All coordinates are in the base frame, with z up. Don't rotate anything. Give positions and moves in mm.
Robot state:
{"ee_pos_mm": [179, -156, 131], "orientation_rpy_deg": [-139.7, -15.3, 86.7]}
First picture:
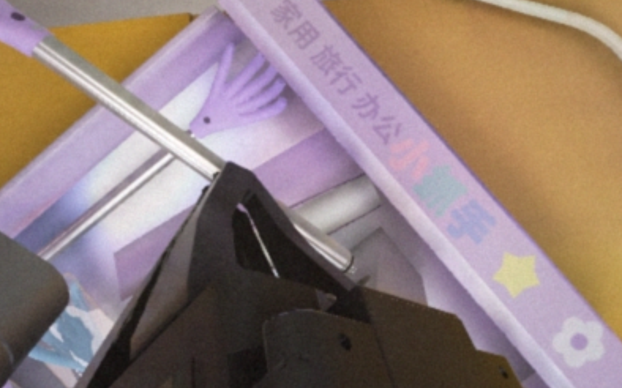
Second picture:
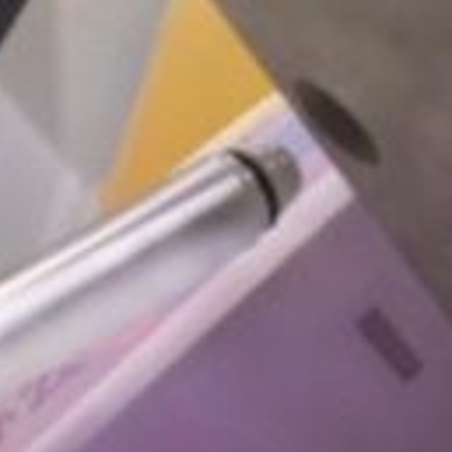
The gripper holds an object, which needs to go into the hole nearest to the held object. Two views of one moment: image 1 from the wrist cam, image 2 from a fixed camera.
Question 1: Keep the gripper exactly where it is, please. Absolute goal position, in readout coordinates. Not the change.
[179, -156, 131]
